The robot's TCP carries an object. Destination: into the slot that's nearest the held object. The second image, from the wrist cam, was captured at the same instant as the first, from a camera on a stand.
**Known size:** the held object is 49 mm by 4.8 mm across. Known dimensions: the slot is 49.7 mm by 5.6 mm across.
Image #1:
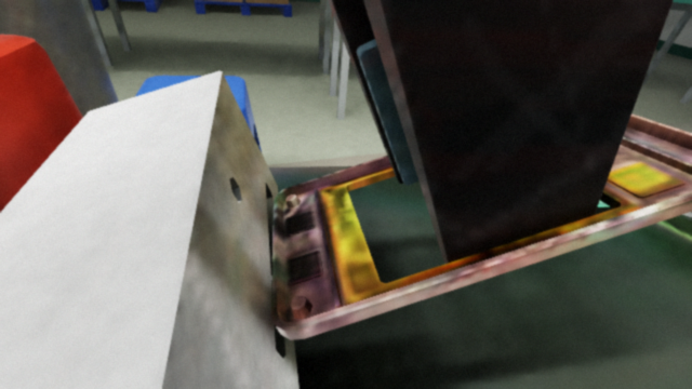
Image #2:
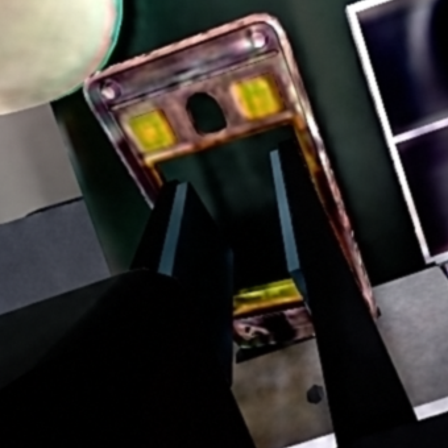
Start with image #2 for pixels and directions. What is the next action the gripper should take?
Twist the object 9° counterclockwise, as seen from its rear end. Then slide it straight in.
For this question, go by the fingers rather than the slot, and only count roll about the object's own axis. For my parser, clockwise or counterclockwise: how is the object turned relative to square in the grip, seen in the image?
clockwise
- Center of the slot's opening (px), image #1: [273, 251]
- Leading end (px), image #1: [275, 251]
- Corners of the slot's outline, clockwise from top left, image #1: [265, 180], [272, 194], [286, 361], [275, 350]
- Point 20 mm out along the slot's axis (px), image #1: [353, 225]
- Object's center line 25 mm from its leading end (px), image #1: [375, 219]
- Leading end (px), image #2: [306, 331]
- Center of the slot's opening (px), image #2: [306, 333]
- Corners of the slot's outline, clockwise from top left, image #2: [236, 349], [376, 302], [381, 315], [235, 364]
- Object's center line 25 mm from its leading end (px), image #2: [280, 276]
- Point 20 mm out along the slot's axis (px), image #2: [285, 289]
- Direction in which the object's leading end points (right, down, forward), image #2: [0.32, 0.86, 0.41]
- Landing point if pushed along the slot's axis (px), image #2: [307, 332]
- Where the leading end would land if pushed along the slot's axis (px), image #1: [273, 252]
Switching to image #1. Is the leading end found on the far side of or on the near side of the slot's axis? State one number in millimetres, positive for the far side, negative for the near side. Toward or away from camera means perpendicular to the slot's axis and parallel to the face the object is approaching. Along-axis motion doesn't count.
0.0
